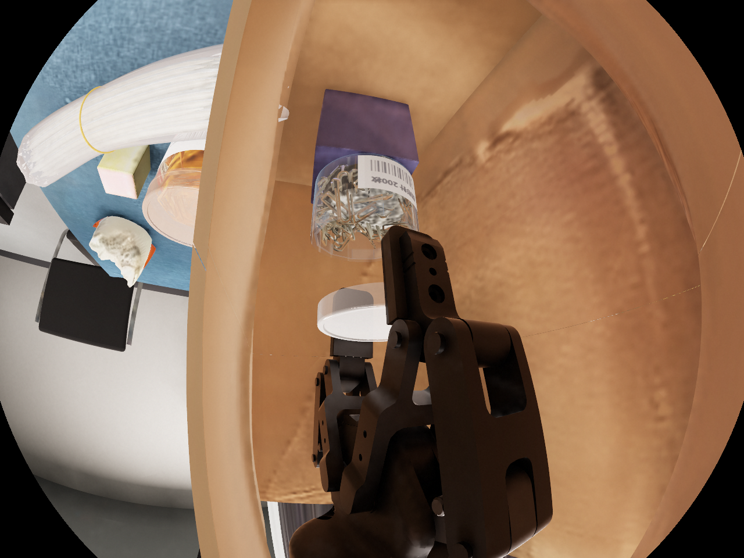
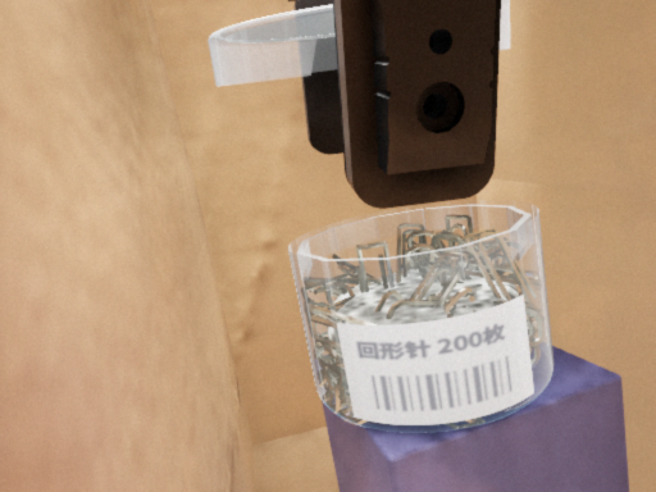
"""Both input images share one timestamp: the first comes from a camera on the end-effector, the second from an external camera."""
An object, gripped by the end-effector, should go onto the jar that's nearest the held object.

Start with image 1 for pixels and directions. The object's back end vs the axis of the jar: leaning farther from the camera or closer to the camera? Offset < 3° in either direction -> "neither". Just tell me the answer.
closer

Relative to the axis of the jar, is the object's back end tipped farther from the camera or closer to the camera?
closer

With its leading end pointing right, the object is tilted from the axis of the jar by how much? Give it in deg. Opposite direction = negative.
-0.9

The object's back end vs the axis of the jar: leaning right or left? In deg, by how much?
0.9° right

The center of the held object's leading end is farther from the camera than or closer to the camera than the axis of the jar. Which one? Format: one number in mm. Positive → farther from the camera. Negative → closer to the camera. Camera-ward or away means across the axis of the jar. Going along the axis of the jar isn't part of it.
-0.3
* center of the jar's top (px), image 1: [365, 240]
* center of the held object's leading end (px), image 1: [381, 308]
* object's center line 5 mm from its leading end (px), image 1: [382, 319]
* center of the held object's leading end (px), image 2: [359, 68]
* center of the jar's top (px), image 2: [408, 228]
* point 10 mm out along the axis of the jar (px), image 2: [401, 184]
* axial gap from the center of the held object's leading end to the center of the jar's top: 34.8 mm
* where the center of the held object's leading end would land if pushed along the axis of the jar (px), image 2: [385, 236]
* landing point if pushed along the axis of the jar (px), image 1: [379, 239]

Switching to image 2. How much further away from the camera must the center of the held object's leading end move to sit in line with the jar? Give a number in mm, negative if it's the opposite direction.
4.6

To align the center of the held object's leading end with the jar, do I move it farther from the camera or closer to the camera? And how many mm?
4.6 mm farther
